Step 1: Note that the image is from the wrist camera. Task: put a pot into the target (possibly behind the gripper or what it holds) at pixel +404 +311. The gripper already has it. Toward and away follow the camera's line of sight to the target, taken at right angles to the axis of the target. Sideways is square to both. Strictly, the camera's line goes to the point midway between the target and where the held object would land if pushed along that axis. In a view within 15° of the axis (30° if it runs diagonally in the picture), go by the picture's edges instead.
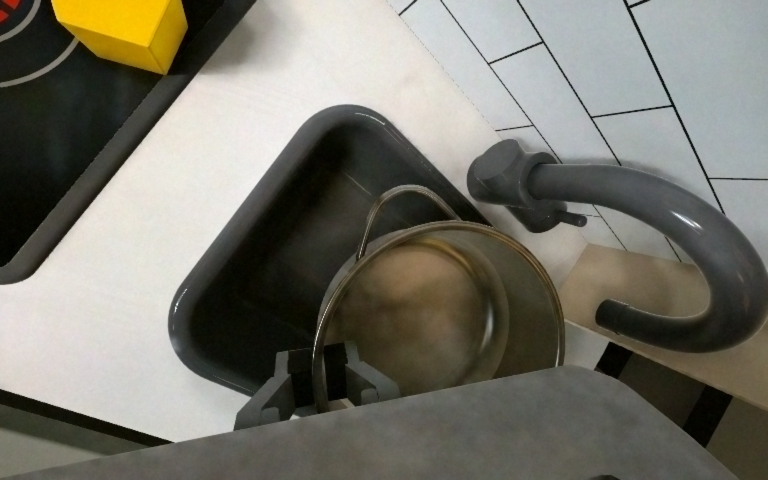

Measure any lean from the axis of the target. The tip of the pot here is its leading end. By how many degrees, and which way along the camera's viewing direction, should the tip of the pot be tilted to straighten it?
12° toward the camera
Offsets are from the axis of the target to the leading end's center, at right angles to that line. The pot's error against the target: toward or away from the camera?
Toward
